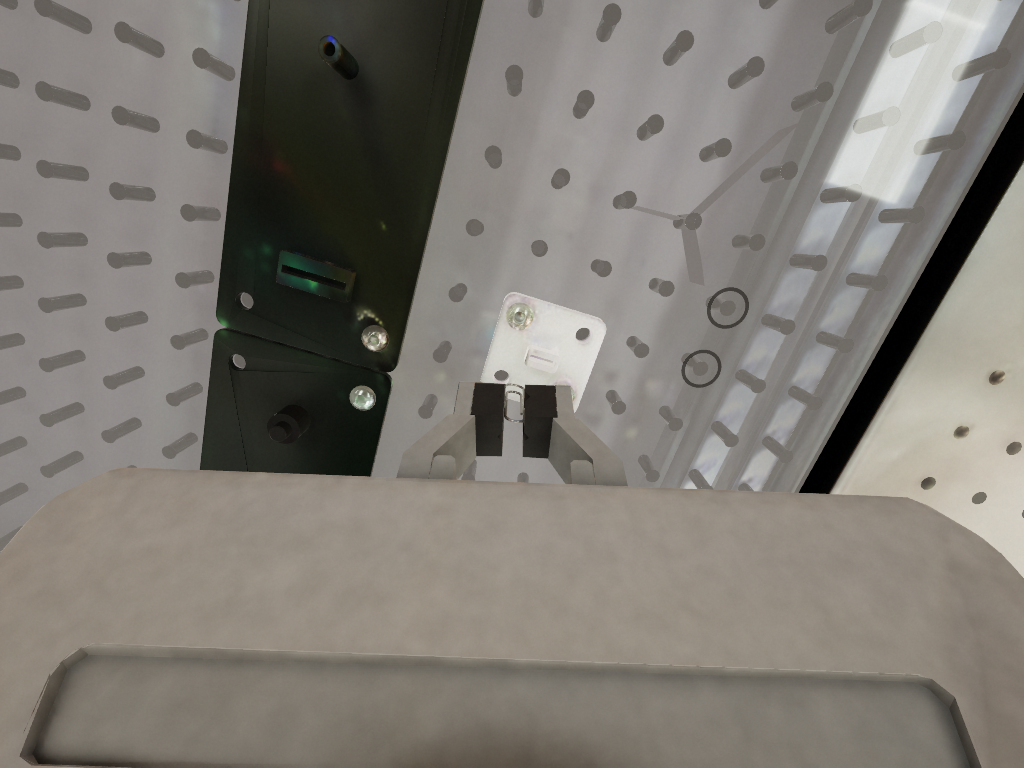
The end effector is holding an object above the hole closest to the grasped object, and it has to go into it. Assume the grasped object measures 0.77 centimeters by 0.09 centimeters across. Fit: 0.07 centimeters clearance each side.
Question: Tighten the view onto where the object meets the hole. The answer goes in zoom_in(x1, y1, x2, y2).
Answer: zoom_in(430, 280, 580, 430)
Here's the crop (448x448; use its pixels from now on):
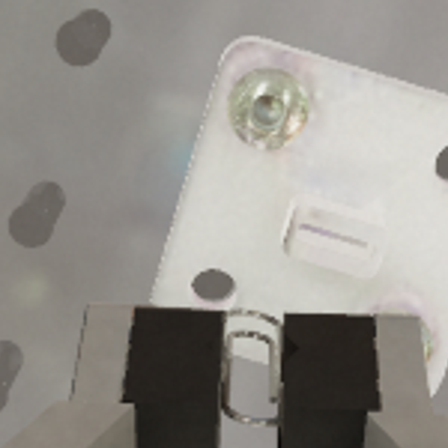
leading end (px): (251, 312)
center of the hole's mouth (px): (335, 242)
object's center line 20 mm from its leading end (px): (250, 370)
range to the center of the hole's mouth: 17.4 cm
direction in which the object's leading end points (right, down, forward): [0.01, -0.31, 0.95]
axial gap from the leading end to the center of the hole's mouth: 4.9 mm
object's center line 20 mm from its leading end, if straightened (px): (250, 369)
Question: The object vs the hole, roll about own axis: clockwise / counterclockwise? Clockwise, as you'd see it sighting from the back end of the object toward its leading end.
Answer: counterclockwise
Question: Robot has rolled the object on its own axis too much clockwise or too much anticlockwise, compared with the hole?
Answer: anticlockwise
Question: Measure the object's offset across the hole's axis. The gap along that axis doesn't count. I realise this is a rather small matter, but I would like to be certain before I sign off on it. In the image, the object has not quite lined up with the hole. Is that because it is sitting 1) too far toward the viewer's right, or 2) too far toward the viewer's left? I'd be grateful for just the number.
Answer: 2
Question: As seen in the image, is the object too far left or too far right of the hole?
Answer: Too far left
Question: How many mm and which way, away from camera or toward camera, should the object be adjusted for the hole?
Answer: 6.6 mm toward the camera.
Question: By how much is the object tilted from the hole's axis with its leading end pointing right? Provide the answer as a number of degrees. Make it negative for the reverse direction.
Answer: 0.2
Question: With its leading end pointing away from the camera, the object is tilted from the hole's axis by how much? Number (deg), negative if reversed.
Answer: -0.1
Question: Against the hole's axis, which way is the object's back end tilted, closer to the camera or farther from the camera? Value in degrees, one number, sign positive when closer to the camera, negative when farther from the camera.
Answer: -0.1
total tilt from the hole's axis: 0.2°
